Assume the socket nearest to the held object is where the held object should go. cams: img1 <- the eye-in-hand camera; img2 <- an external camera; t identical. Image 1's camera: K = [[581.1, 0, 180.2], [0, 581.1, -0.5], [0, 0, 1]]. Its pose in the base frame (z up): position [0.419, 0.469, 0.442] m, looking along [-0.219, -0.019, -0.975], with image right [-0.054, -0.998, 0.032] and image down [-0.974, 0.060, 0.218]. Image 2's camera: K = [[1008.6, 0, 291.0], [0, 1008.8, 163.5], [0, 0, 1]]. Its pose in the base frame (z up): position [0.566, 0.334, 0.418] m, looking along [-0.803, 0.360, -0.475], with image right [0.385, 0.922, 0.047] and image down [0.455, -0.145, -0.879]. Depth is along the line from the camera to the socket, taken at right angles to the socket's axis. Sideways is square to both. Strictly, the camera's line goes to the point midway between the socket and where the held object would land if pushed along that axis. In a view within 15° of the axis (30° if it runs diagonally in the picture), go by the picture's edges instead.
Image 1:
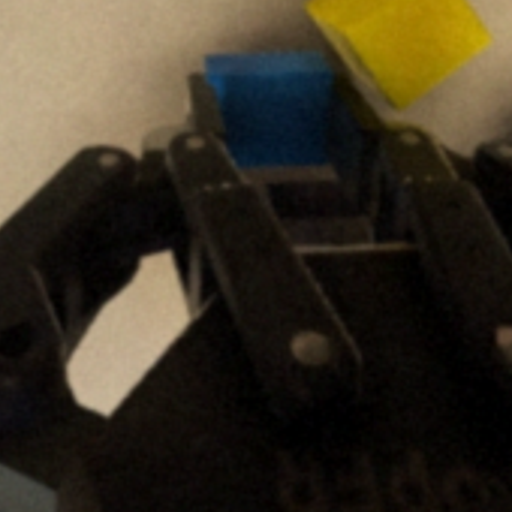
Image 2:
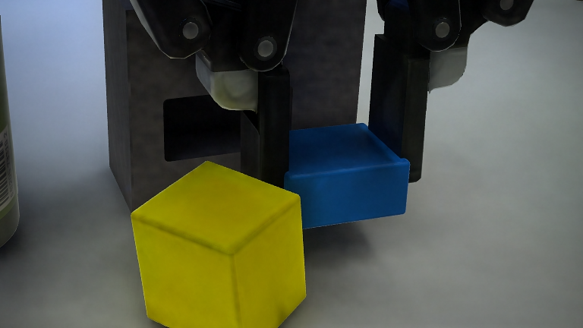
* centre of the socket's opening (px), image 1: (335, 197)
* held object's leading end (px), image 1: (264, 153)
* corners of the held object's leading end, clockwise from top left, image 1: (204, 141), (316, 138), (329, 166), (207, 170)
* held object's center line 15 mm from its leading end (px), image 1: (265, 108)
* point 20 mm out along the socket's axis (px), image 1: (338, 134)
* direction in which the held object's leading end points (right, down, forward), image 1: [0.03, 0.96, 0.28]
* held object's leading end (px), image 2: (307, 153)
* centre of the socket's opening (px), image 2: (229, 123)
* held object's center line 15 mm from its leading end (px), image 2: (328, 174)
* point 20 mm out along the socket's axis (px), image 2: (252, 154)
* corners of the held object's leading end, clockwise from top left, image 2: (250, 133), (365, 120), (361, 171), (249, 186)
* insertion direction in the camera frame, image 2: [-0.36, -0.46, 0.81]
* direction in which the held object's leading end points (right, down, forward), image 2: [-0.37, -0.40, 0.84]
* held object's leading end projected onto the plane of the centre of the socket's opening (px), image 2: (293, 135)
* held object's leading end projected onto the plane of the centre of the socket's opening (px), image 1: (264, 188)
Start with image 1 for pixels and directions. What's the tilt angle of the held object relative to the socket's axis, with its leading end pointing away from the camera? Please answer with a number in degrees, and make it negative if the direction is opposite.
4
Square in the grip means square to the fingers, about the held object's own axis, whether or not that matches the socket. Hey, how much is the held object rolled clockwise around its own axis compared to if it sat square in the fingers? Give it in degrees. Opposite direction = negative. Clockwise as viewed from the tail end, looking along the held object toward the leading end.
2
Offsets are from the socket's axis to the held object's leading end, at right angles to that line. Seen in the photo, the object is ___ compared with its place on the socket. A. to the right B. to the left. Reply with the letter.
B
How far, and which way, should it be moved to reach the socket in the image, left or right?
21.0 mm right
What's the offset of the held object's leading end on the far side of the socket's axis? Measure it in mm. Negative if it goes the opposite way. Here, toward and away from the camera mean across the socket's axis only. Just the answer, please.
1.7
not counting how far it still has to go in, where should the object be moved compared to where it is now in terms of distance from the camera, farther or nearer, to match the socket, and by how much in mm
nearer, 1.7 mm
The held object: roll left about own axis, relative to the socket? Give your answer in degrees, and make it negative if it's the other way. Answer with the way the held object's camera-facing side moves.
1
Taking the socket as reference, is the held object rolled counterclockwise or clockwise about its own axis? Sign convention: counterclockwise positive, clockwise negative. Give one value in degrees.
-1
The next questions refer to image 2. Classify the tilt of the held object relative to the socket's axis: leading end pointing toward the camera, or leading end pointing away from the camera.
away
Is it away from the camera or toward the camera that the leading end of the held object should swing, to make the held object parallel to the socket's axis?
toward
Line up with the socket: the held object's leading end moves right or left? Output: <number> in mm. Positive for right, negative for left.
-12.5
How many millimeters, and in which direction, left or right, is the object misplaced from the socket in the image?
12.5 mm, right
